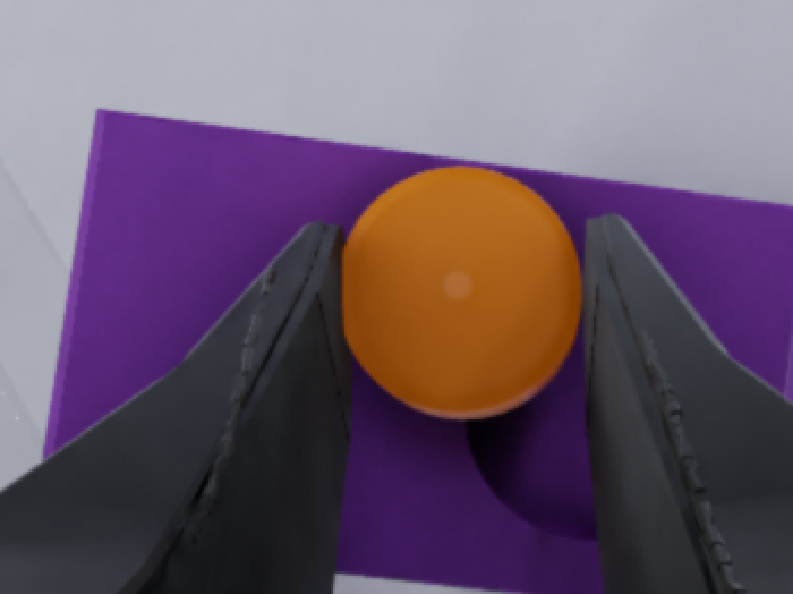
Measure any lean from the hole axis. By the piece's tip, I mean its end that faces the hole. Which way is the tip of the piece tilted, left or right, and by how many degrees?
Right, 8 degrees

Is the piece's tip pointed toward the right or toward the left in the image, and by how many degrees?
Toward the right, 8°

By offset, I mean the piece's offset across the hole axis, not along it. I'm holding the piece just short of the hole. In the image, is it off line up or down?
up

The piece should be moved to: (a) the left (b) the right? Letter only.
b

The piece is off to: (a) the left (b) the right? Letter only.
a

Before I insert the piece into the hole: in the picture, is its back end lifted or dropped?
Lifted

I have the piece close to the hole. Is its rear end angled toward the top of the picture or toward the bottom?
Top
